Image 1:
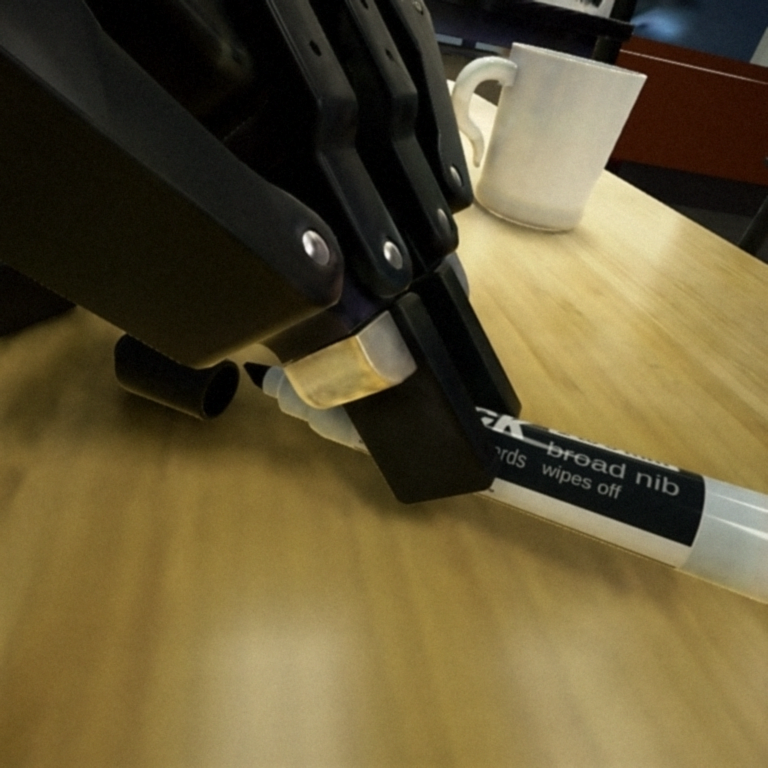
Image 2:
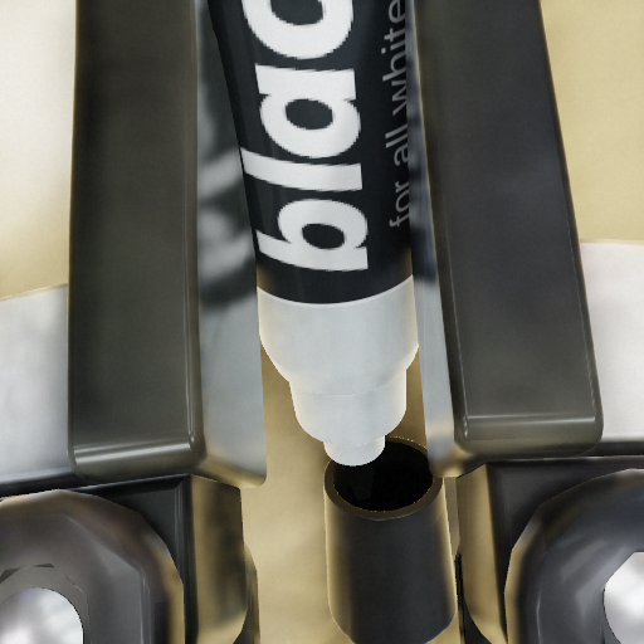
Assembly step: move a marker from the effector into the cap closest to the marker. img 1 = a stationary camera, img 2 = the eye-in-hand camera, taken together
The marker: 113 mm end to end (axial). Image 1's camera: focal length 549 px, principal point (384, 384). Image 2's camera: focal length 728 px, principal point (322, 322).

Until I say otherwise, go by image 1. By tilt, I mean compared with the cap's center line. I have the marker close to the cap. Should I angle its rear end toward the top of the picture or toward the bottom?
Bottom

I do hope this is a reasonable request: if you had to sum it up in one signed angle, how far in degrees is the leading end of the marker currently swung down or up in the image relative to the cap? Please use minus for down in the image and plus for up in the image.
-5°

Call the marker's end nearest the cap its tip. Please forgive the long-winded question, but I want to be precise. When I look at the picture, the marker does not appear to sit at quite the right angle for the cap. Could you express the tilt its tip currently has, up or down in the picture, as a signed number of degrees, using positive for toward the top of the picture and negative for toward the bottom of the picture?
-5°

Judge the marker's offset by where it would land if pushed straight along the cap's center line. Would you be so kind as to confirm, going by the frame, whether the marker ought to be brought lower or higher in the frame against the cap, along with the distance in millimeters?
Lower, 7.4 mm

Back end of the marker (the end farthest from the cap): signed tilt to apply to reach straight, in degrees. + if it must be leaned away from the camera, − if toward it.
4°

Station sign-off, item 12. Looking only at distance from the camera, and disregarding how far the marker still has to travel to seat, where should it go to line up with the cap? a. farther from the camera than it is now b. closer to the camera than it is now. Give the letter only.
a
